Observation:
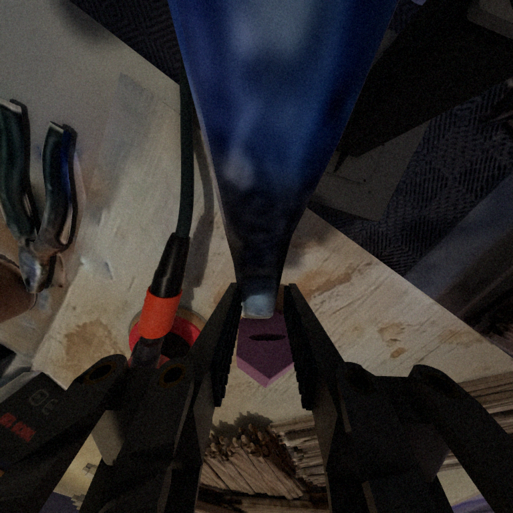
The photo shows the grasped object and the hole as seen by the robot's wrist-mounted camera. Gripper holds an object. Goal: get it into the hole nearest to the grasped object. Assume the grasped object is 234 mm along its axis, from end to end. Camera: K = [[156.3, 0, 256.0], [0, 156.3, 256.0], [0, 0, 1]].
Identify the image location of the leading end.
x=256, y=317
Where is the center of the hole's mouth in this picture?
x=267, y=337
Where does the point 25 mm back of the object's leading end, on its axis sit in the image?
x=258, y=306
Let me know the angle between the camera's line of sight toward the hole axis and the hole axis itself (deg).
22
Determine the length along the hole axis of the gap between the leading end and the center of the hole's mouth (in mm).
9
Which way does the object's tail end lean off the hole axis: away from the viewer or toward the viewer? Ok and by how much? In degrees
9° toward
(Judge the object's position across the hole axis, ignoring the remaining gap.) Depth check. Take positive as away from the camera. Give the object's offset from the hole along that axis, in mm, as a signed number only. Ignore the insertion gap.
+10
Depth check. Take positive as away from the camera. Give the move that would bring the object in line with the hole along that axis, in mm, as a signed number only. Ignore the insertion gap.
-10
